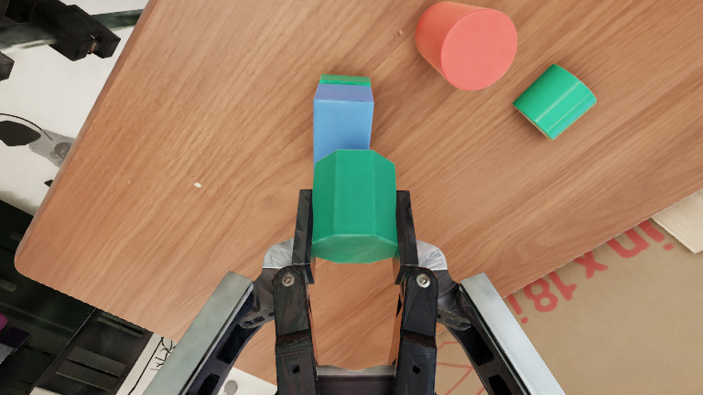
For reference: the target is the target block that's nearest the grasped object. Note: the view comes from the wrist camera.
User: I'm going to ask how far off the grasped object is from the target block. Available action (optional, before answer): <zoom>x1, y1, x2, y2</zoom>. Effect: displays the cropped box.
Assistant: <zoom>180, 40, 470, 330</zoom>
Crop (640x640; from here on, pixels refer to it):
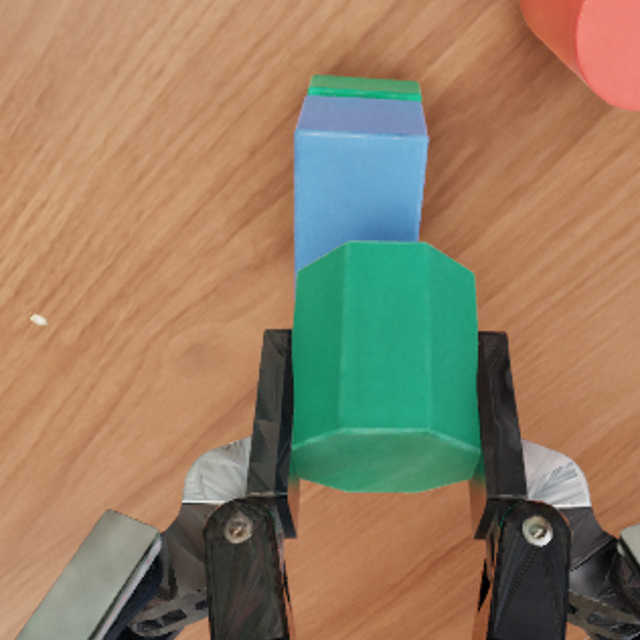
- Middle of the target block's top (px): (355, 257)
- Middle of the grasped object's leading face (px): (385, 290)
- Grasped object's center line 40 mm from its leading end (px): (385, 464)
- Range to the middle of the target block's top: 17.2 cm
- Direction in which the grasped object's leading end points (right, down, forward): [0.00, -0.89, 0.46]
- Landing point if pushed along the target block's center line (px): (384, 259)
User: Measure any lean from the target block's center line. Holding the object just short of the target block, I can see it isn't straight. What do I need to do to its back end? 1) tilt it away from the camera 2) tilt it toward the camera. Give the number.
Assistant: 2
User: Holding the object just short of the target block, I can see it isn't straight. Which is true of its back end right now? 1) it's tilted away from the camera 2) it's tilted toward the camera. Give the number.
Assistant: 1
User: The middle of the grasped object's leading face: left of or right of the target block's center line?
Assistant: Right
